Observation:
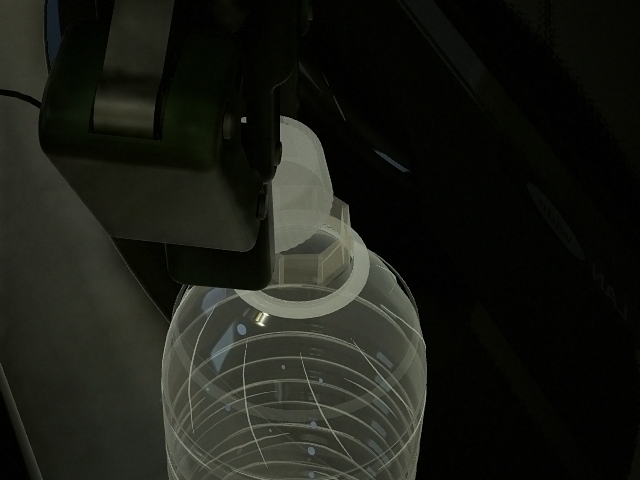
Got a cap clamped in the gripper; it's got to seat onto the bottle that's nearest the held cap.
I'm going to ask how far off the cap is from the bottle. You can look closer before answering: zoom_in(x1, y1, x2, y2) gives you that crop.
zoom_in(200, 140, 470, 410)
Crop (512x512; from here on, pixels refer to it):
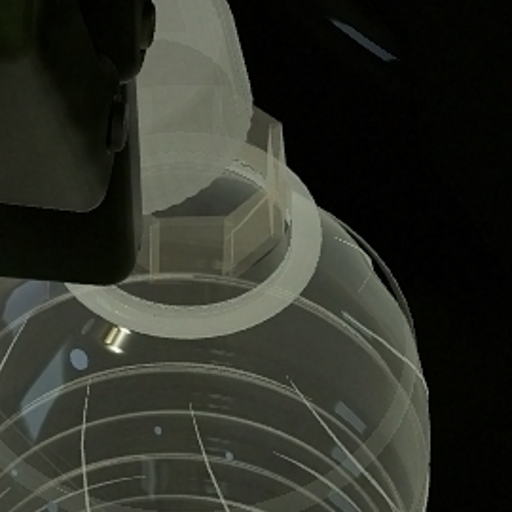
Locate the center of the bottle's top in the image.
(187, 153)
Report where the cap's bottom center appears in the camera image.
(125, 121)
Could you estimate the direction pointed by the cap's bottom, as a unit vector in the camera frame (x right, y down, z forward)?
[0.15, 0.64, 0.75]
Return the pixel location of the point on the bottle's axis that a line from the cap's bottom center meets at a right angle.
(188, 122)
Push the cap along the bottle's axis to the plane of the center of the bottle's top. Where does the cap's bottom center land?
(125, 152)
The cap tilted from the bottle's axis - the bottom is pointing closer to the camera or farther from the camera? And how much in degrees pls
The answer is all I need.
3° farther
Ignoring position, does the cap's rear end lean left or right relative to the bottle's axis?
Left
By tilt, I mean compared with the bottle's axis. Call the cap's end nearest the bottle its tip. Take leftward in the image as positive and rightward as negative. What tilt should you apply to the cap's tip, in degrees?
10°
